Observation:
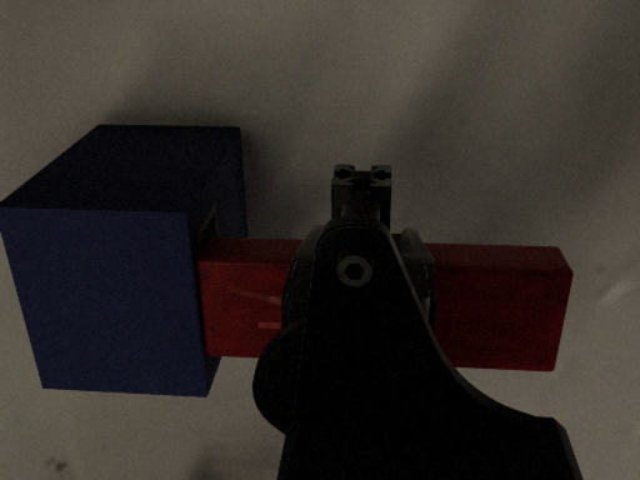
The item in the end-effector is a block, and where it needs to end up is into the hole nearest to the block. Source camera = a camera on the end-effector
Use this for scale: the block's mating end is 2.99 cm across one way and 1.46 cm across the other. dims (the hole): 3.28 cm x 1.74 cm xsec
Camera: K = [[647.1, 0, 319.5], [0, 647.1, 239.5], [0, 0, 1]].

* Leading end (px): x=207, y=295
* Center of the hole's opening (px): x=212, y=277
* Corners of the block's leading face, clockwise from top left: x=210, y=235, x=216, y=327, x=203, y=356, x=196, y=259
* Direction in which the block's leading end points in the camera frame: [-1.00, -0.05, 0.08]
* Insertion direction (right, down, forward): [-1.00, -0.03, 0.08]
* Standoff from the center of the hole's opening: 0.7 mm
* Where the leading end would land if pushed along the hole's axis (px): x=204, y=295

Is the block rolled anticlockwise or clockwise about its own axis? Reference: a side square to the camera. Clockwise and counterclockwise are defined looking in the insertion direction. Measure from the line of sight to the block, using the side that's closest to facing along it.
Anticlockwise

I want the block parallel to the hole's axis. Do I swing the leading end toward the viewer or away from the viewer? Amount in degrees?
0°

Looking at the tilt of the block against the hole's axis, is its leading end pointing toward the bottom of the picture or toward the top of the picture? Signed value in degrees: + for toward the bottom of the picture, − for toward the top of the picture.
-1

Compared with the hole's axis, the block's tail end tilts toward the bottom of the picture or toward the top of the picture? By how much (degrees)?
1° down

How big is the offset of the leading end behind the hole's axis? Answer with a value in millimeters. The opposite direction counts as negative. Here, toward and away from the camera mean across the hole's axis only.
-7.7

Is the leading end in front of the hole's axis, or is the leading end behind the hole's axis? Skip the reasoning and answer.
In front
